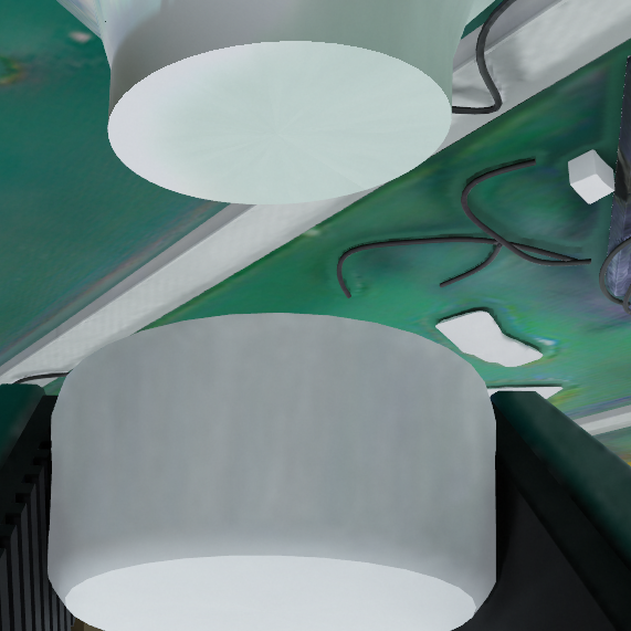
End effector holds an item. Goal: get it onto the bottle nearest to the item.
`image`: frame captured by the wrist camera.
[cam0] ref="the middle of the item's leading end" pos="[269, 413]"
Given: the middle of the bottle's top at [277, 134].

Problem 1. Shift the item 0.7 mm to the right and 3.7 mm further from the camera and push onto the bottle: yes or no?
No. Tilt the item's tail end 9.4° further from the camera, pivoting on its leading end. Then make that move, and guide it straight on.
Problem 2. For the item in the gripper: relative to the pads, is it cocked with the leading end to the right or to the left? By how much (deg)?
0.2° right
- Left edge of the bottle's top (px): [108, 140]
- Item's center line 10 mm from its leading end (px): [268, 527]
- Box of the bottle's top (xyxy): [108, 41, 449, 204]
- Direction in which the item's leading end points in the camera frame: [0.04, -0.96, 0.27]
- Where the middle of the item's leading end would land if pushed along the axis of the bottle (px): [269, 114]
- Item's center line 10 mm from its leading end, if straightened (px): [270, 532]
